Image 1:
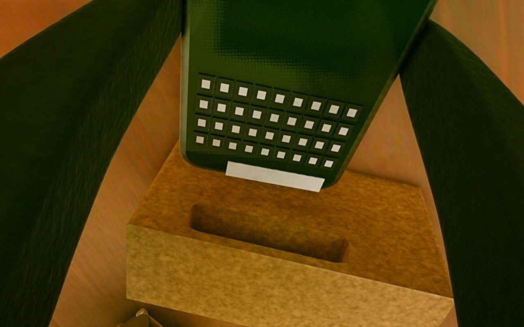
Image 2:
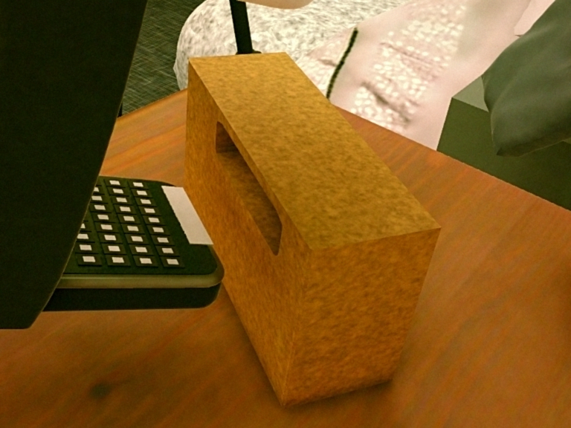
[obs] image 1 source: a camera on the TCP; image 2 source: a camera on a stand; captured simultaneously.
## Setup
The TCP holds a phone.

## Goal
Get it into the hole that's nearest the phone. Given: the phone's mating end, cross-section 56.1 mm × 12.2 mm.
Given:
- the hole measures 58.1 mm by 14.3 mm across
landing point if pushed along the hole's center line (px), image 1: [252, 205]
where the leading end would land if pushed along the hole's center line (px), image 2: [250, 230]
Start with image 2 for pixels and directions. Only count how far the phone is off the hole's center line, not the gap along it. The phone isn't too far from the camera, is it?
Yes, it is.
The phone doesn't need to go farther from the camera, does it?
No, it doesn't.
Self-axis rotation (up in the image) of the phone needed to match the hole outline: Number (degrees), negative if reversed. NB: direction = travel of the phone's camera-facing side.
-5
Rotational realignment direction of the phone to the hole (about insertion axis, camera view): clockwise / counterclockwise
clockwise
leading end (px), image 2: [200, 238]
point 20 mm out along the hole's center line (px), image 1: [280, 188]
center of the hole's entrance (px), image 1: [268, 232]
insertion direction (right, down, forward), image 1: [-0.18, 0.81, 0.55]
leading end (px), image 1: [259, 170]
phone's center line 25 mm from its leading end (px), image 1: [272, 117]
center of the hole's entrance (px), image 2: [245, 182]
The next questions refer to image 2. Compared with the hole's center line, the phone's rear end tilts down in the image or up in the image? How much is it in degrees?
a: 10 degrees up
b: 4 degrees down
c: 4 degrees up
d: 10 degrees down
a
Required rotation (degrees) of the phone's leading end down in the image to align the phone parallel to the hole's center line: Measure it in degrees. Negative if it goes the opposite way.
-10
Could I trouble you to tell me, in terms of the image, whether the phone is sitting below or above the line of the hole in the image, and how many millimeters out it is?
Below, 14.8 mm
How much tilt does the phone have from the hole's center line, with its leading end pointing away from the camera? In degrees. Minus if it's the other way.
7
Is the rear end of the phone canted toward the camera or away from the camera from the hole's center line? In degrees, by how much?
7 degrees toward
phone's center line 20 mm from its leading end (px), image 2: [135, 236]
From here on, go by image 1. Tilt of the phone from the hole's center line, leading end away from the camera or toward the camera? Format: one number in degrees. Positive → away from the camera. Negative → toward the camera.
12
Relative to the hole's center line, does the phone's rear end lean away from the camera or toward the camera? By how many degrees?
12 degrees toward
